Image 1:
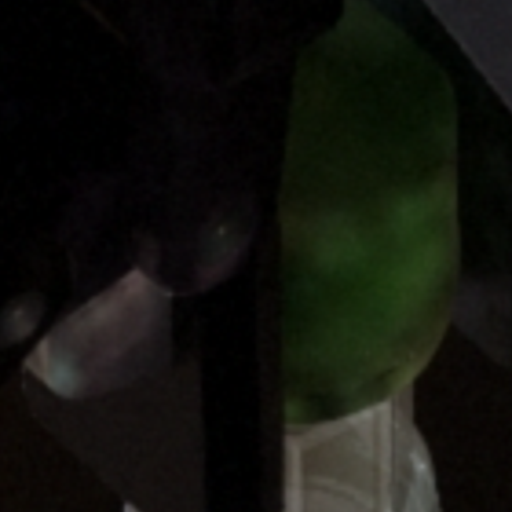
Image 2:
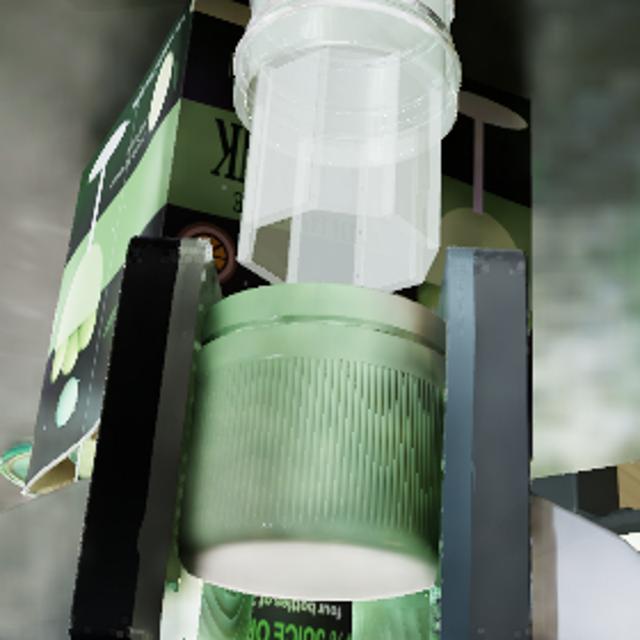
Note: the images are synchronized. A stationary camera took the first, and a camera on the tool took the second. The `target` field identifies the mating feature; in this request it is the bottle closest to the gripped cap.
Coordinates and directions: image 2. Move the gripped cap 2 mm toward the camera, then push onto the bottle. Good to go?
Yes. It's already straight, so go ahead.
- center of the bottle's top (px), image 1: [278, 345]
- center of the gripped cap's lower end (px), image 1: [287, 295]
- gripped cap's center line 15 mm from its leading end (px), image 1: [286, 171]
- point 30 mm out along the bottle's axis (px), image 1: [271, 93]
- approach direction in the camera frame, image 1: [0.01, 0.62, 0.78]
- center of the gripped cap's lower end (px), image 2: [326, 337]
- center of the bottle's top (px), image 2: [336, 254]
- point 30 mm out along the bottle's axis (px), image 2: [317, 554]
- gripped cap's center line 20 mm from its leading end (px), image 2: [313, 541]
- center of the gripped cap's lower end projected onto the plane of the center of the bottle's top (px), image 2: [331, 262]
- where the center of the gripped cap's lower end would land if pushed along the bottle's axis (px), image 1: [288, 362]
